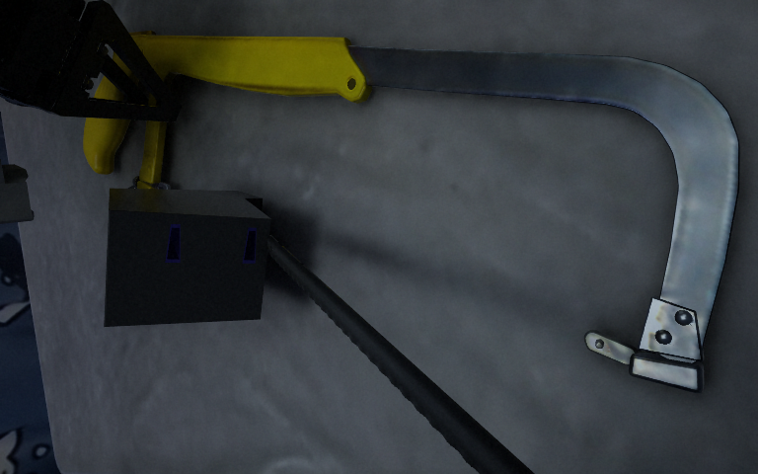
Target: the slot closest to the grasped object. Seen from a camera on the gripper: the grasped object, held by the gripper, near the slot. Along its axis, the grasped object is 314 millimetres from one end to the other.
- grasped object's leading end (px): (268, 243)
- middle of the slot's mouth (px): (251, 245)
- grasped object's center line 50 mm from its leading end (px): (302, 276)
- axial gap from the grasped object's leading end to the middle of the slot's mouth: 3.3 mm
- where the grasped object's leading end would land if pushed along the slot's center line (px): (266, 241)
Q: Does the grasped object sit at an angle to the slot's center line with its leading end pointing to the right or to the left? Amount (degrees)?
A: 0°
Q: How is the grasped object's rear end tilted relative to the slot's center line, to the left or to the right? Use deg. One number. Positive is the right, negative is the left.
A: 0
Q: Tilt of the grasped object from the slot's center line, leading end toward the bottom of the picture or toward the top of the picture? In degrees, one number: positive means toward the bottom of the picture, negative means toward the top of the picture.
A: -1
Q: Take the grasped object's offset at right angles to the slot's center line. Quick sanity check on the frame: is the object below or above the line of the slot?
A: Above
